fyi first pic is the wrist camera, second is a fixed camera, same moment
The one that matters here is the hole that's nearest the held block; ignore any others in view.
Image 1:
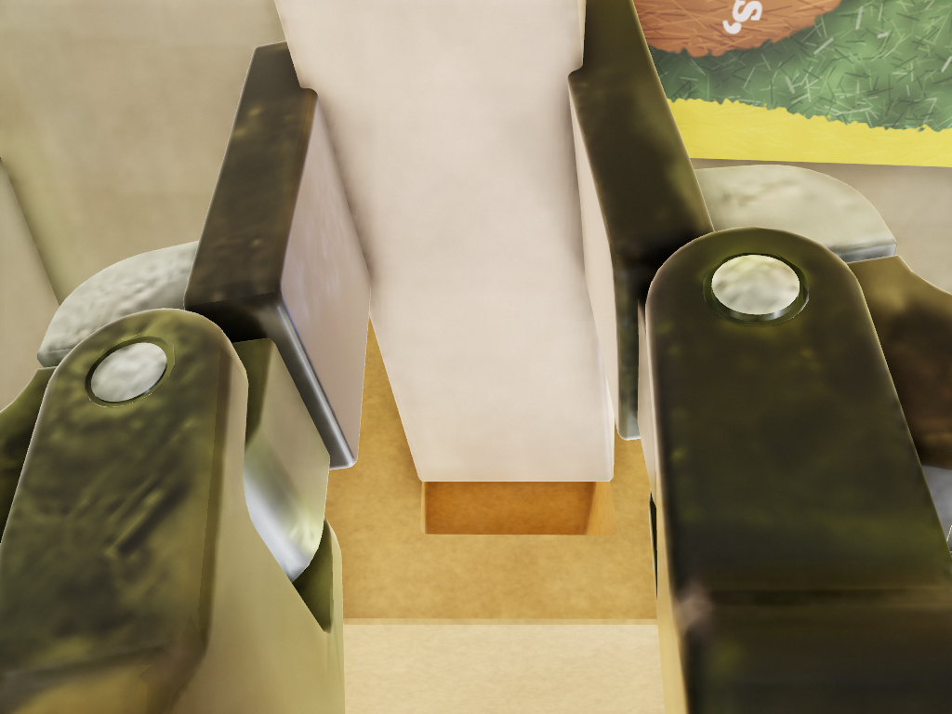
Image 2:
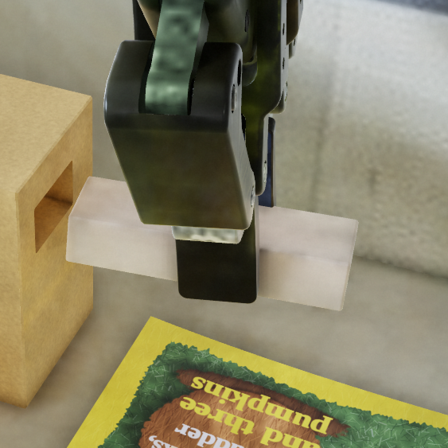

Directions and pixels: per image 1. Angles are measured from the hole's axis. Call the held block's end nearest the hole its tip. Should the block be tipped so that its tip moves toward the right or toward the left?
Its tip should move toward the left.
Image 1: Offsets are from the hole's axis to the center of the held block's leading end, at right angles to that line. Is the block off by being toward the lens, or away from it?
Away from the lens, 2 mm.
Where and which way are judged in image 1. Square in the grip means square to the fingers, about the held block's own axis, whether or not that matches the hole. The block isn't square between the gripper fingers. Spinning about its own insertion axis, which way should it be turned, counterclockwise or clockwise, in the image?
counterclockwise
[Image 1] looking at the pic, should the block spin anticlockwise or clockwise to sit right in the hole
anticlockwise
